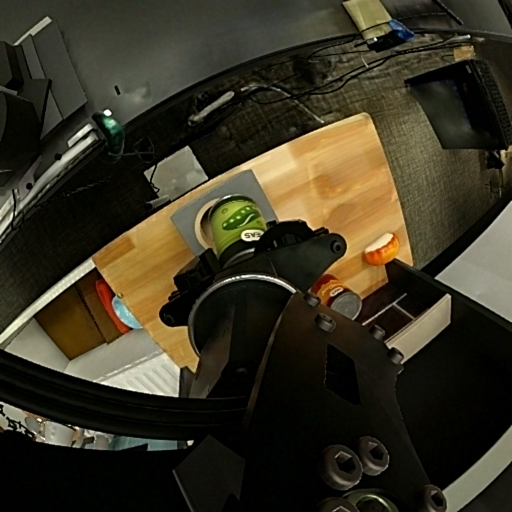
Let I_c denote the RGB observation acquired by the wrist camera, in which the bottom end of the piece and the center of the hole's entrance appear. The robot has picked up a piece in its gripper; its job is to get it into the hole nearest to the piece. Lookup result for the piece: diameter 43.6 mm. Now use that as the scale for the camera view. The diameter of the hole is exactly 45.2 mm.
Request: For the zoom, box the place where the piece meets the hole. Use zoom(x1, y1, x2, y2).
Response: zoom(170, 150, 310, 290)
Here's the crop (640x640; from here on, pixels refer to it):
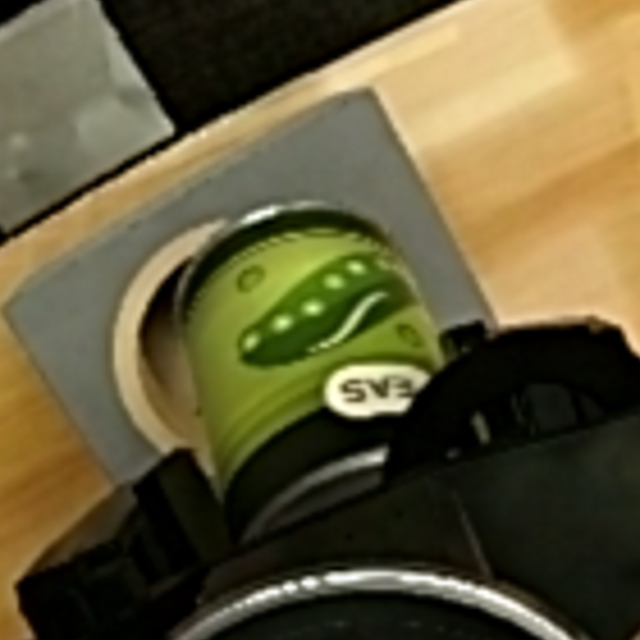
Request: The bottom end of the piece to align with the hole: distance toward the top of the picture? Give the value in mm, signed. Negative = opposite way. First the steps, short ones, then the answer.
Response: Leading end at [290, 292], hole at [247, 351]
Gap along the axis ≈ 16.3 mm
Pushed straight in, it lands at [281, 281]
Its miss has a component of 69.0 px toward the top of the picture
Scale that way ≈ 4.93 px/mm
Offset = 69.0 / 4.93 = 14.0 mm
Answer: -14.0
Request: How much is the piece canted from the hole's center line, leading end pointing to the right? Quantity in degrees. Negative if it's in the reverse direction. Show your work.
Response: Leading end at [290, 292]
30 mm back along its center line: [329, 407]
If it were straight, that would be at [311, 318]
The difference has a component of 20.7 px to the right
At about 6.07 px/mm, that's 20.7 / 6.07 = 3.4 mm
Its rear end leans asin(3.4 / 30) = 7° that way, so its leading end points to the left
Answer: -7
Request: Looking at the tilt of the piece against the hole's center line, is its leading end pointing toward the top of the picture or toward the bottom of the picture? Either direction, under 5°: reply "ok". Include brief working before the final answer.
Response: Leading end at [290, 292]
30 mm back along its center line: [329, 407]
If it were straight, that would be at [311, 318]
The difference has a component of 95.3 px toward the bottom of the picture
At about 5.99 px/mm, that's 95.3 / 5.99 = 15.9 mm
Its rear end leans asin(15.9 / 30) = 32° that way, so its leading end points toward the top of the picture
Answer: up
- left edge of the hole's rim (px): [135, 357]
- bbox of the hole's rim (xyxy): [135, 239, 359, 459]
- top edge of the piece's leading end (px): [305, 196]
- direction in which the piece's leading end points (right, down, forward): [-0.28, -0.75, 0.60]
